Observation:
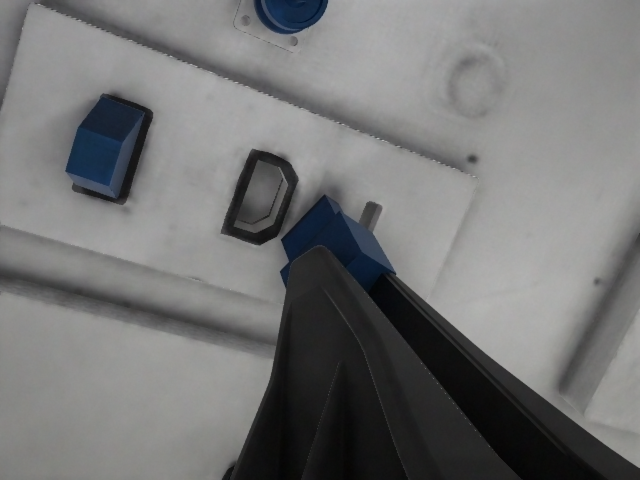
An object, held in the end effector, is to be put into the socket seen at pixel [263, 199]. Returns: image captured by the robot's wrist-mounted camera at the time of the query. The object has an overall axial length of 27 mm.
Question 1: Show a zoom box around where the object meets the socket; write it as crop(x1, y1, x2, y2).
crop(210, 100, 430, 320)
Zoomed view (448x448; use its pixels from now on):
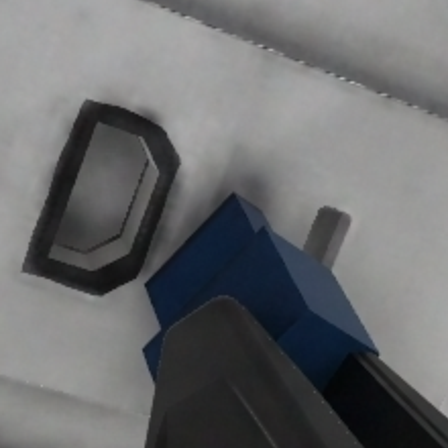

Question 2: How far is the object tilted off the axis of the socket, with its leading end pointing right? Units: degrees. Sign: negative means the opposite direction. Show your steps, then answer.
Leading end at (210, 252)
10 mm back along its center line: (233, 302)
If it were straight, that would be at (227, 275)
The difference has a component of 6.9 px right
At about 8.35 px/mm, that's 6.9 / 8.35 = 0.8 mm
Its back end leans asin(0.8 / 10) = 5° that way, so its leading end points left
Answer: -5

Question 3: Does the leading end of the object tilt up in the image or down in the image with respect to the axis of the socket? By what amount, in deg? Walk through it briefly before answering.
Leading end at (210, 252)
10 mm back along its center line: (233, 302)
If it were straight, that would be at (227, 275)
The difference has a component of 28.8 px down in the image
At about 8.14 px/mm, that's 28.8 / 8.14 = 3.5 mm
Its back end leans asin(3.5 / 10) = 20° that way, so its leading end points up in the image
Answer: Up, 20 degrees

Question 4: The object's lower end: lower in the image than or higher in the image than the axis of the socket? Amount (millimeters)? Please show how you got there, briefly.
Leading end at (210, 252), socket at (108, 202)
Gap along the axis ≈ 3.8 mm
Pushed straight in, it lands at (204, 244)
Its miss has a component of 47.3 px down in the image
Scale that way ≈ 7.74 px/mm
Offset = 47.3 / 7.74 = 6.1 mm
Answer: Lower, 6.1 mm
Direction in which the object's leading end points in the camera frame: [-0.28, -0.60, 0.75]
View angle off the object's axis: 40 degrees
